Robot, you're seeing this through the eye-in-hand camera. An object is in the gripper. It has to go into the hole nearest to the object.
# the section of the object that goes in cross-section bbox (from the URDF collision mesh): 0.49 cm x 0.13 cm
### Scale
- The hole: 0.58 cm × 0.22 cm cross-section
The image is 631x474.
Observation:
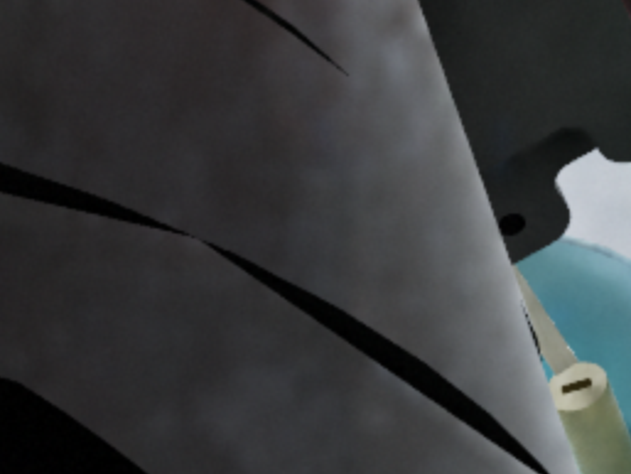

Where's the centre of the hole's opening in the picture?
[576, 386]
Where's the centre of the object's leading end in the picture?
[566, 367]
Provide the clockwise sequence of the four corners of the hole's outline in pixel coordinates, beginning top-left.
[560, 386], [590, 377], [592, 385], [562, 394]
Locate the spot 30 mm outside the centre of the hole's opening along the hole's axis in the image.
[527, 269]
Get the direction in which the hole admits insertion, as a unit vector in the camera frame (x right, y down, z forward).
[0.27, 0.73, 0.63]
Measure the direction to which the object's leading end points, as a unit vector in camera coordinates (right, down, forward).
[0.46, 0.76, 0.46]
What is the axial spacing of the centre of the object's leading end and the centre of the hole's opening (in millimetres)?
3.5 mm
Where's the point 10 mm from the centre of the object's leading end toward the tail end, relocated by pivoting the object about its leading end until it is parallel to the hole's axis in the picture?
[550, 330]
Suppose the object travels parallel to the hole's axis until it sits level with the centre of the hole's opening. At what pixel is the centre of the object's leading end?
[571, 379]
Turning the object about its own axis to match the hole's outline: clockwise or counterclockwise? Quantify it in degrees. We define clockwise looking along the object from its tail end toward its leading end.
Unclear from this view: somewhere between 33 degrees clockwise and 2 degrees clockwise. A closer look or another angle would help.
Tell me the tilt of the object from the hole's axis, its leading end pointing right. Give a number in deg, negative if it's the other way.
9
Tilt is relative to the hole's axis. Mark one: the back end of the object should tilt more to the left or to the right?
right
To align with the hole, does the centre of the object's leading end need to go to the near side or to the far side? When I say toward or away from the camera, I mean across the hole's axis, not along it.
near side
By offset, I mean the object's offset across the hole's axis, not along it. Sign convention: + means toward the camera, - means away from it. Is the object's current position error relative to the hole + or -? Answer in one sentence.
The error is -.
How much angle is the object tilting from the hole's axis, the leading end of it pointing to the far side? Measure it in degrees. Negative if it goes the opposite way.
-11
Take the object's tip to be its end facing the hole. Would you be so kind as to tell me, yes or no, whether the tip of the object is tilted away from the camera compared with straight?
No
